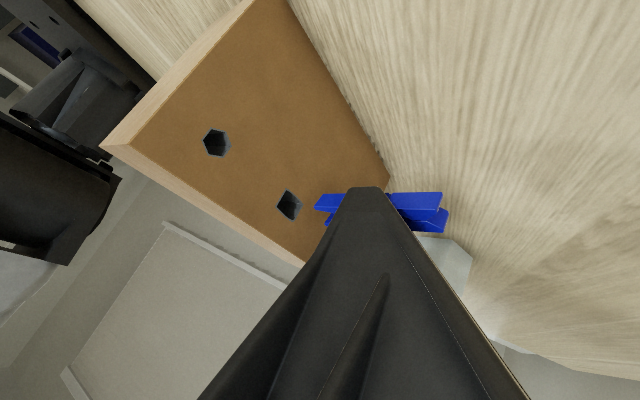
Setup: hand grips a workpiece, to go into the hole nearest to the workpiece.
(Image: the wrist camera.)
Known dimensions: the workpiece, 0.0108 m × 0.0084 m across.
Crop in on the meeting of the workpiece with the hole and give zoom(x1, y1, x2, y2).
zoom(260, 110, 470, 320)
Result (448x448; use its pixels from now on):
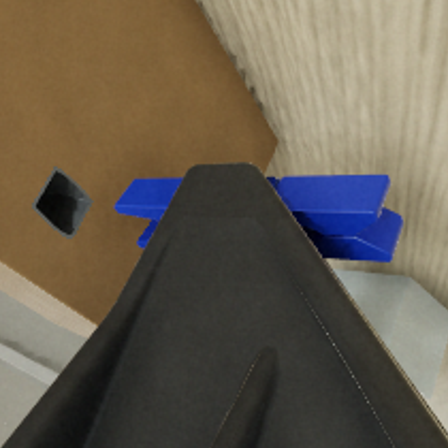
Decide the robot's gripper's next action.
Tilt the workpiece's rear end 8° toward the bottom of the picture, pivoting on its leading end. Twist it 17° anticlockwise, as seen from its rear end. Move the workpiece 1.2 mm toward the bottom of the picture and 2.3 mm toward the viewer. Then guide it straight in.
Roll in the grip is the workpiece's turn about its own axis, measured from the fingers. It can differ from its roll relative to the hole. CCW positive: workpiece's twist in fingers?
-17°
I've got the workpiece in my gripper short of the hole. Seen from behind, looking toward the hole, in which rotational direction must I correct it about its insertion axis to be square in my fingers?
Counter-clockwise
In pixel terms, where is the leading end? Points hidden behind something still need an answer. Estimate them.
(136,213)
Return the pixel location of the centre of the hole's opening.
(63,204)
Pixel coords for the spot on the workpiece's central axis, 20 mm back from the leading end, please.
(229,215)
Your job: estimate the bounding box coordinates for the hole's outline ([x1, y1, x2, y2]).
[33, 168, 91, 238]
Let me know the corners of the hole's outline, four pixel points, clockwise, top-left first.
(57,168), (91,199), (69,238), (33,208)
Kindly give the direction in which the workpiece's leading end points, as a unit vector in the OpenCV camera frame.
[-0.75, 0.01, 0.67]
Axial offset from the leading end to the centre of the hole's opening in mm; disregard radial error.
17.8 mm
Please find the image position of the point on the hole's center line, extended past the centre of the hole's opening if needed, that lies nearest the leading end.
(126,218)
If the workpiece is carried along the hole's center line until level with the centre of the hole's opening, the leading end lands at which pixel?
(73,200)
